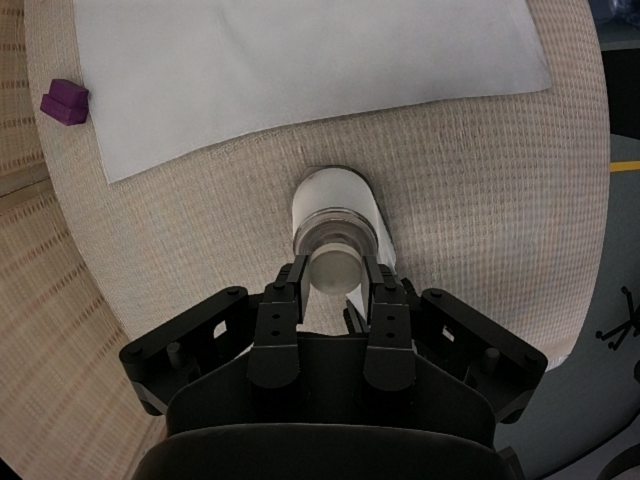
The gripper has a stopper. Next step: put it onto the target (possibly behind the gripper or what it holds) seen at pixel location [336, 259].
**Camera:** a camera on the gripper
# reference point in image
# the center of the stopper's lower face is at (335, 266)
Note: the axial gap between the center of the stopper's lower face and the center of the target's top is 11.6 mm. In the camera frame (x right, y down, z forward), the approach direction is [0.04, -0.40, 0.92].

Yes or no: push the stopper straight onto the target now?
No. Swing the stopper's back end 3.1 degrees toward the camera, pivoting on its leading end. Shift the stopper 2 mm away from the camera. Then push it straight on.
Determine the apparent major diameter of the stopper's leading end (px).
53 px
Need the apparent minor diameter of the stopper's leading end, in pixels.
45 px
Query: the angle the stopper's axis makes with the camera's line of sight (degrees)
31.9 degrees
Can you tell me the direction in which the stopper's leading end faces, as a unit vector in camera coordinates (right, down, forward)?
[0.05, -0.45, 0.89]
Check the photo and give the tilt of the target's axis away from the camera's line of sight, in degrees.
27.5 degrees
